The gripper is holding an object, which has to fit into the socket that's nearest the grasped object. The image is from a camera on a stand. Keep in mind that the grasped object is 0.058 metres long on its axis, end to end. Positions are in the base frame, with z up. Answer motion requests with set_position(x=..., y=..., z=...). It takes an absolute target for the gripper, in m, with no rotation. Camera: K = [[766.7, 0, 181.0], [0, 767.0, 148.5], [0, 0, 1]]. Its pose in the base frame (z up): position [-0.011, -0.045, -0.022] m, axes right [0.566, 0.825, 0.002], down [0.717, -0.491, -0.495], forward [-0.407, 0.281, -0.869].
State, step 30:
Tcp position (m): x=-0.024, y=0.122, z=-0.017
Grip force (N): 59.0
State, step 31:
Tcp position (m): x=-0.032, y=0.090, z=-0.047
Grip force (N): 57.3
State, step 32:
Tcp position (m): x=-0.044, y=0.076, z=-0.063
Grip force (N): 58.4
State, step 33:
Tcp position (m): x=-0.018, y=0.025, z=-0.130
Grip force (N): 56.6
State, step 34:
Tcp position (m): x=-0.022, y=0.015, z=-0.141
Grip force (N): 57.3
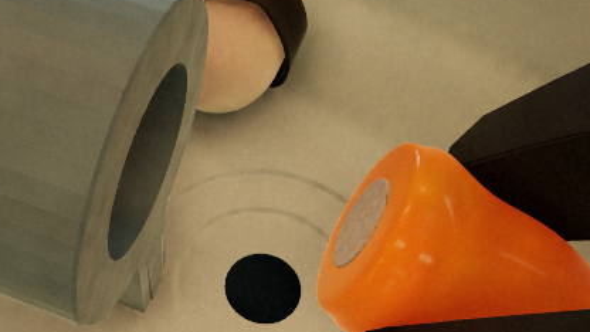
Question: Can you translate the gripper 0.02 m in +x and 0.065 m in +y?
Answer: set_position(x=-0.002, y=0.080, z=-0.141)
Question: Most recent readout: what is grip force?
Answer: 57.3 N
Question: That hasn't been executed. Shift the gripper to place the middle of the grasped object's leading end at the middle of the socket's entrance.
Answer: set_position(x=-0.051, y=-0.006, z=-0.143)
